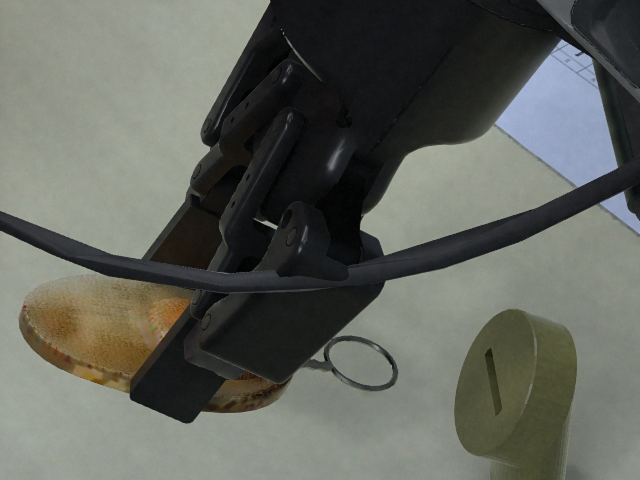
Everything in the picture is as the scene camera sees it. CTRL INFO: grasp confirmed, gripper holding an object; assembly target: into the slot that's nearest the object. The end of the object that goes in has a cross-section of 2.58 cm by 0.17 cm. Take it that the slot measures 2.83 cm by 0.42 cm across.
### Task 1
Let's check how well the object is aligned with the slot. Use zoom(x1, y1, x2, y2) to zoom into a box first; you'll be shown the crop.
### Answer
zoom(250, 160, 570, 480)
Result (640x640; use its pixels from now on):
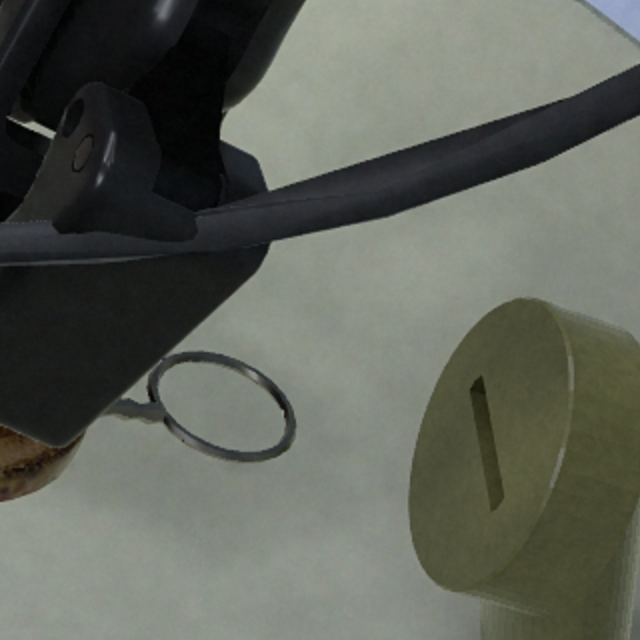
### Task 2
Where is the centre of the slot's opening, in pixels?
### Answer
(486, 442)
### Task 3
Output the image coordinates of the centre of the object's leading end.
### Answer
(295, 419)
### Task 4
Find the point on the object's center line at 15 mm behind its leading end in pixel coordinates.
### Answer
(210, 404)
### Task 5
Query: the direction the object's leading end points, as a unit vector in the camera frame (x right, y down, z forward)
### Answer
[0.94, 0.18, 0.30]
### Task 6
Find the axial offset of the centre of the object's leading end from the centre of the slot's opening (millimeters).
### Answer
32.9
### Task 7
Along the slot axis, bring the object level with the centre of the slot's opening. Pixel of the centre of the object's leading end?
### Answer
(466, 471)
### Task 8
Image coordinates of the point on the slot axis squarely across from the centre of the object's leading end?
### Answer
(315, 389)
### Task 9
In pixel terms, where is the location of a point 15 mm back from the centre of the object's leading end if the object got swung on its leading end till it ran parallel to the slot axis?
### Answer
(215, 394)
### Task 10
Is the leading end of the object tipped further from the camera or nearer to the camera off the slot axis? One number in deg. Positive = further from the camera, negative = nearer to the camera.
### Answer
-5
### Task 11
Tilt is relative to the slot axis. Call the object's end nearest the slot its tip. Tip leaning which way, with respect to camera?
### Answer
Toward the camera.
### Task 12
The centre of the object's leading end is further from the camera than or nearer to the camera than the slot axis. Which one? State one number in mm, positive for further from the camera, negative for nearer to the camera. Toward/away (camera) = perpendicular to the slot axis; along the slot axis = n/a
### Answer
3.8
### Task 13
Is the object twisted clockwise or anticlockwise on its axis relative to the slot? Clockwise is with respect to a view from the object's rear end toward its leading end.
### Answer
anticlockwise
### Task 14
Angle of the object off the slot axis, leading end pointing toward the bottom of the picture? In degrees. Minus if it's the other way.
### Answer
-7
